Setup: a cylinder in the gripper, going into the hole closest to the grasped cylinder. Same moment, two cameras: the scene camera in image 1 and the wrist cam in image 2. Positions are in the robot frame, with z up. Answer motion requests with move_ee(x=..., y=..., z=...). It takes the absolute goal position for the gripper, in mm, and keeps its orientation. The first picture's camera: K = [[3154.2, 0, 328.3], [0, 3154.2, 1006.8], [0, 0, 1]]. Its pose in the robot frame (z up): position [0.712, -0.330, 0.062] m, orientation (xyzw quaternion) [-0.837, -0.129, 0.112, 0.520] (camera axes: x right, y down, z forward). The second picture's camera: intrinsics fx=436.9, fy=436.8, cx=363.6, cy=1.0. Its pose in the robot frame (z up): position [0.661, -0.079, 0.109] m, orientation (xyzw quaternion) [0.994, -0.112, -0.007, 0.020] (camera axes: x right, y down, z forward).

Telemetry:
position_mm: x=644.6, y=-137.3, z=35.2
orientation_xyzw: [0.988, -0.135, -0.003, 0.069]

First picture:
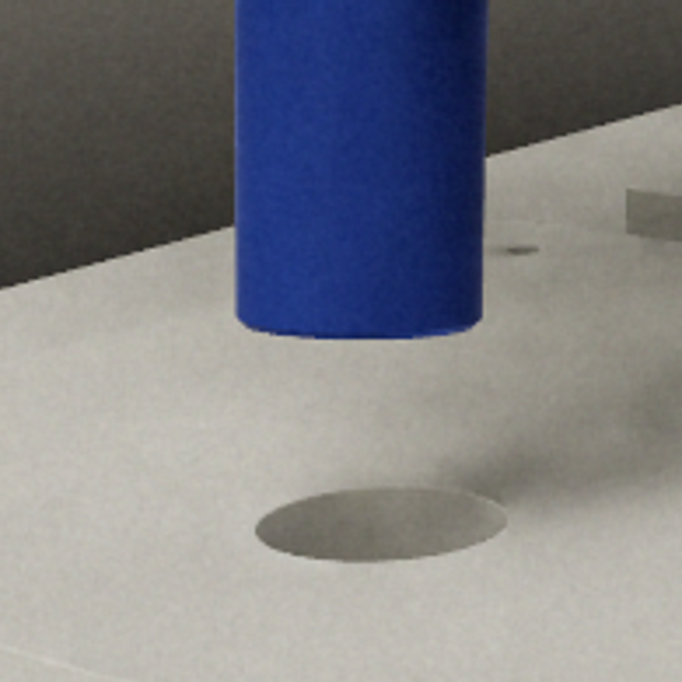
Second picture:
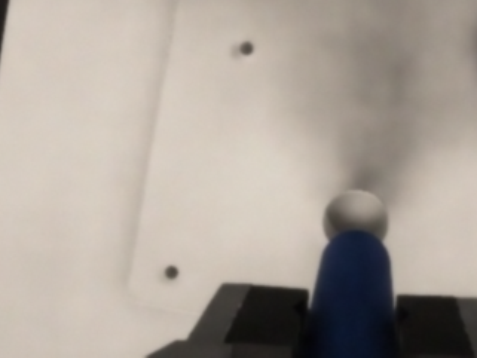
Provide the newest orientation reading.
[0.988, -0.135, -0.003, 0.069]
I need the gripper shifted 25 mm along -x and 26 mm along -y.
move_ee(x=619.6, y=-163.3, z=35.2)
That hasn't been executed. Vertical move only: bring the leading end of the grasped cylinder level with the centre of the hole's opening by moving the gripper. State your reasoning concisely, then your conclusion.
Now at x=644.6, y=-137.3, z=35.2
Move by x=0.0, y=0.0, z=-13.8
x: 644.6 + 0.0 = 644.6
y: -137.3 + 0.0 = -137.3
z: 35.2 - 13.8 = 21.4
=> move_ee(x=644.6, y=-137.3, z=21.4)
